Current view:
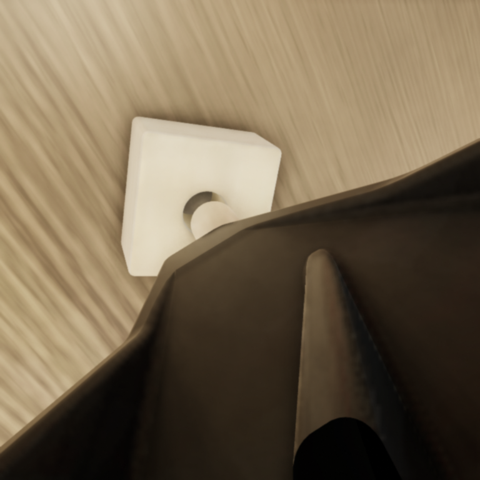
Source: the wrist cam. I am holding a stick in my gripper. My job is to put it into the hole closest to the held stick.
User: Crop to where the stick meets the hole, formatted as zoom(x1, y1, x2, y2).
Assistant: zoom(150, 160, 250, 260)
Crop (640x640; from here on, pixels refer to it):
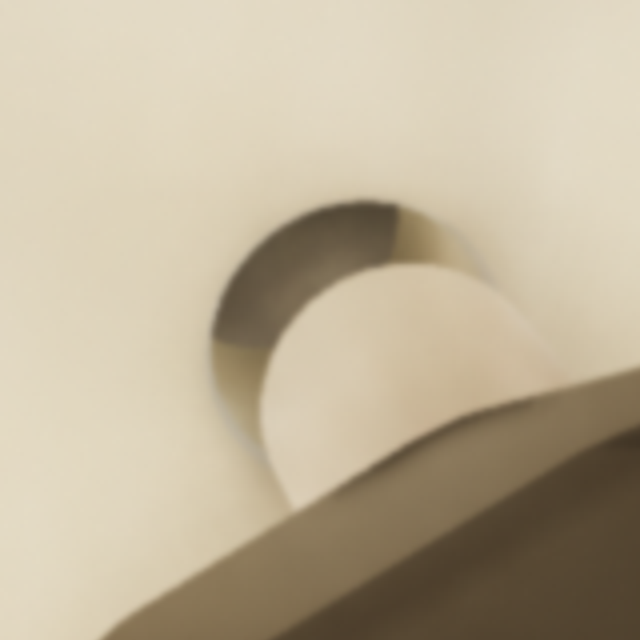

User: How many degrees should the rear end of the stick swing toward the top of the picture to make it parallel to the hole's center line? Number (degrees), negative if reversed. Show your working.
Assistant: Leading end at (402, 400)
10 mm back along its center line: (472, 502)
If it were straight, that would be at (491, 524)
The difference has a component of 24.4 px toward the top of the picture
At about 32.39 px/mm, that's 24.4 / 32.39 = 0.8 mm
Its rear end leans asin(0.8 / 10) = 5° that way, so its leading end points toward the bottom of the picture
=> -5

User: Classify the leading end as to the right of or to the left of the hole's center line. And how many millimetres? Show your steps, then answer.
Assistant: Leading end at (402, 400), hole at (359, 348)
Gap along the axis ≈ 4.5 mm
Pushed straight in, it lands at (367, 352)
Its miss has a component of 7.3 px right
Scale that way ≈ 30.46 px/mm
Offset = 7.3 / 30.46 = 0.2 mm
=> Right, 0.2 mm

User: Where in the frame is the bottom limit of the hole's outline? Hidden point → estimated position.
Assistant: (363, 485)

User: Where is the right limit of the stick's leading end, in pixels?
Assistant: (543, 387)

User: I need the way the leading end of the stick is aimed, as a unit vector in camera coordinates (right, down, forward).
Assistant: [-0.24, -0.32, 0.92]

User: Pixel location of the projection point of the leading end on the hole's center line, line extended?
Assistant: (394, 397)
